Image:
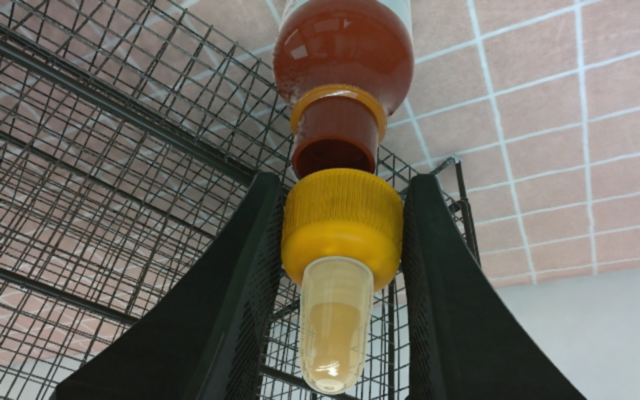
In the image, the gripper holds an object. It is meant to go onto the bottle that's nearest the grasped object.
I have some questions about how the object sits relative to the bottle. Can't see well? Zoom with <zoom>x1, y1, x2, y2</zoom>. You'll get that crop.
<zoom>140, 40, 500, 400</zoom>
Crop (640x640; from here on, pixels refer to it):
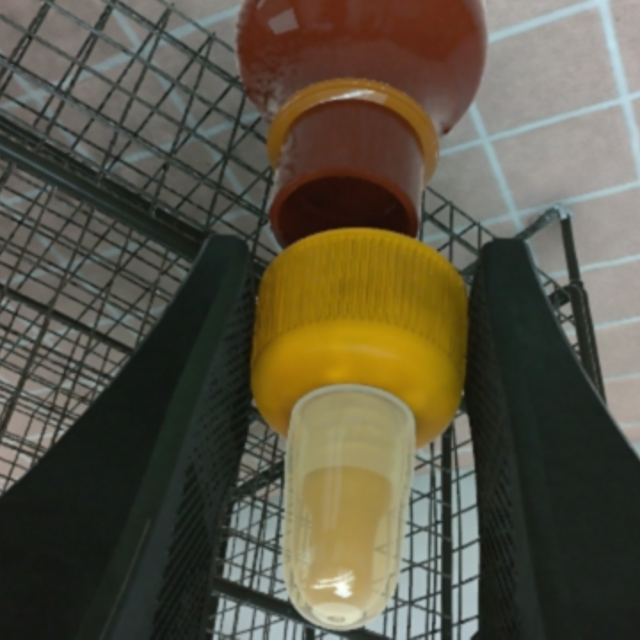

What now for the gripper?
Tilt the object's tail end 2° farther from the camera, pivoting on its leading end. Shift the object 4.1 mm left and 4.6 mm closer to the camera. Then guide it straight on.

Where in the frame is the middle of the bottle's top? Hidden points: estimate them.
[343, 226]

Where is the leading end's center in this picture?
[362, 303]

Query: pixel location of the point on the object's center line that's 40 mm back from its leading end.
[346, 545]

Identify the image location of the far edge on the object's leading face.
[355, 367]

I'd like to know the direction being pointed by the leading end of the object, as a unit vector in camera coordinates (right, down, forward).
[0.09, -0.72, 0.69]

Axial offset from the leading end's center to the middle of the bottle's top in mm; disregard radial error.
11.8 mm

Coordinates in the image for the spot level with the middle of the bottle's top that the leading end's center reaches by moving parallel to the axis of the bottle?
[366, 248]
